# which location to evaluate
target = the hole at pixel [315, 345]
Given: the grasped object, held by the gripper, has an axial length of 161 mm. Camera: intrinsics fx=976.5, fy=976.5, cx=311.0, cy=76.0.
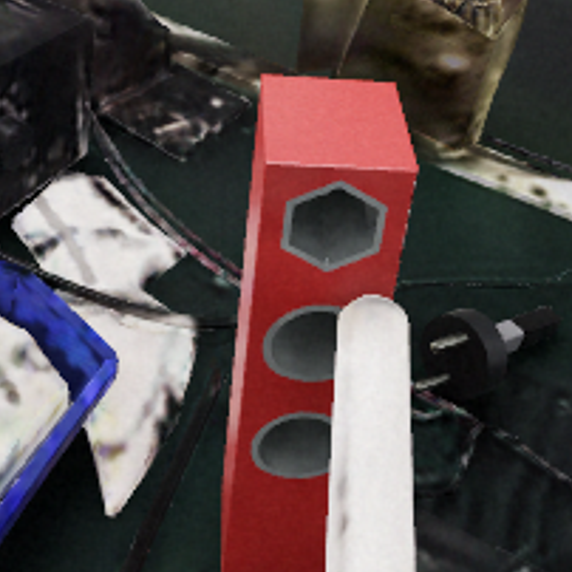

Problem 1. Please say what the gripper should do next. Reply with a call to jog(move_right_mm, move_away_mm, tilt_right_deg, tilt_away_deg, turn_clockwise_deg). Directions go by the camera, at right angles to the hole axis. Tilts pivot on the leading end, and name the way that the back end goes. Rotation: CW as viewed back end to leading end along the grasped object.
jog(-14.8, 8.4, 7, -1, 0)
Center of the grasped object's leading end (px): [372, 314]
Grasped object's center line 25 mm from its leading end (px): [372, 396]
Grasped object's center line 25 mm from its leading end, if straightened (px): [386, 394]
